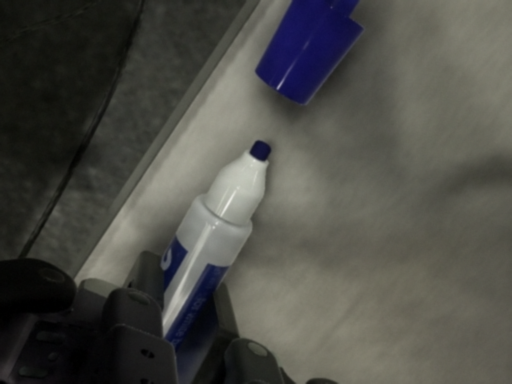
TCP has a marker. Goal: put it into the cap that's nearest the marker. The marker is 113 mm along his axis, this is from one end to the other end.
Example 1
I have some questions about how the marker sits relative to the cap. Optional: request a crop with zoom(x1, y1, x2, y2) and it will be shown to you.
zoom(150, 60, 350, 260)
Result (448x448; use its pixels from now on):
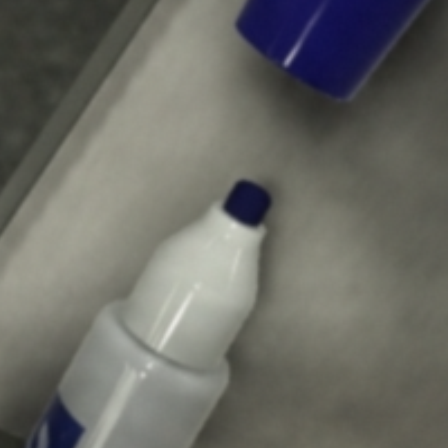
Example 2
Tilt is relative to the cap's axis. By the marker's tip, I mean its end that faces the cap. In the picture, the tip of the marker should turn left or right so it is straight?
right
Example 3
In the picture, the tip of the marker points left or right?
left
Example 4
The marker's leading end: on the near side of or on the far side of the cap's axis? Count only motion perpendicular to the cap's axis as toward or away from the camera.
near side
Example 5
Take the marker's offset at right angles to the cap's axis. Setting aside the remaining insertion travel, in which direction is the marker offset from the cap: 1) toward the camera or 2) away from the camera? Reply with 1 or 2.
1
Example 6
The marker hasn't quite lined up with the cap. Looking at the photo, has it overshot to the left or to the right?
It has overshot to the right.
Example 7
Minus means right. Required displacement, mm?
4 mm
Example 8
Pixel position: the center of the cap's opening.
[292, 62]
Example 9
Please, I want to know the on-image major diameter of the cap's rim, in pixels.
121 px
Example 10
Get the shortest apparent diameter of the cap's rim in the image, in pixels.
19 px
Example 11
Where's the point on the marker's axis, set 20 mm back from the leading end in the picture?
[175, 327]
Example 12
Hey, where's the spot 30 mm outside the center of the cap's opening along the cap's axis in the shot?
[153, 274]
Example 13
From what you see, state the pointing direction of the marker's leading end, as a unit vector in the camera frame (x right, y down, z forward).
[0.49, -0.82, -0.30]
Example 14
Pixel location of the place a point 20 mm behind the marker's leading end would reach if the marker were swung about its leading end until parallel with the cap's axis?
[167, 321]
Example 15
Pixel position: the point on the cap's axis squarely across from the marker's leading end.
[230, 156]
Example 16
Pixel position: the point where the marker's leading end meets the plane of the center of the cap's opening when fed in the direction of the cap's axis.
[323, 87]
